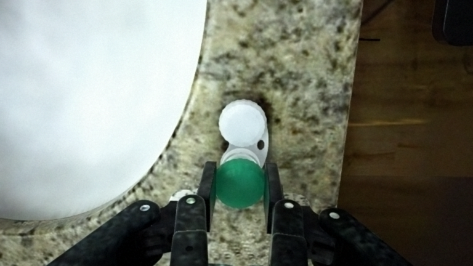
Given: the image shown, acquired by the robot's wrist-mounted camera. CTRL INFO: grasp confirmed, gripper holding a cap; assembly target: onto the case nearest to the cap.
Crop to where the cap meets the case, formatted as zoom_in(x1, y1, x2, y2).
zoom_in(170, 110, 290, 230)
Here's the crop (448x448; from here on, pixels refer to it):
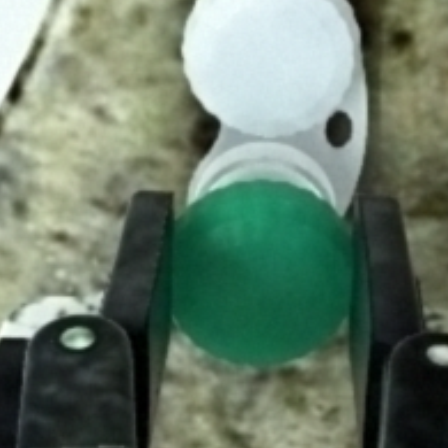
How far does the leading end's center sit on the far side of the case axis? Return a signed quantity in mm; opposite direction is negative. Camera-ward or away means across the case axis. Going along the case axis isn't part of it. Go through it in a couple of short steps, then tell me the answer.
Leading end at (259, 261), case at (263, 223)
Gap along the axis ≈ 21.9 mm
Pushed straight on, it lands at (262, 203)
Its miss has a component of 19.9 px closer to the camera
Scale that way ≈ 4.88 px/mm
Offset = 19.9 / 4.88 = 4.1 mm
So: -4.1
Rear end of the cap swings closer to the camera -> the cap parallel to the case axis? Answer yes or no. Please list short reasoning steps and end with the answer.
Leading end at (259, 261)
10 mm back along its center line: (261, 298)
If it were straight, that would be at (257, 292)
The difference has a component of 6.0 px farther from the camera
At about 5.63 px/mm, that's 6.0 / 5.63 = 1.1 mm
Its rear end leans asin(1.1 / 10) = 6° that way, so its leading end points closer to the camera
So: Yes
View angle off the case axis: 27°
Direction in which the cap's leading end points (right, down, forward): [-0.03, -0.43, 0.90]
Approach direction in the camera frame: [0.04, -0.33, 0.94]
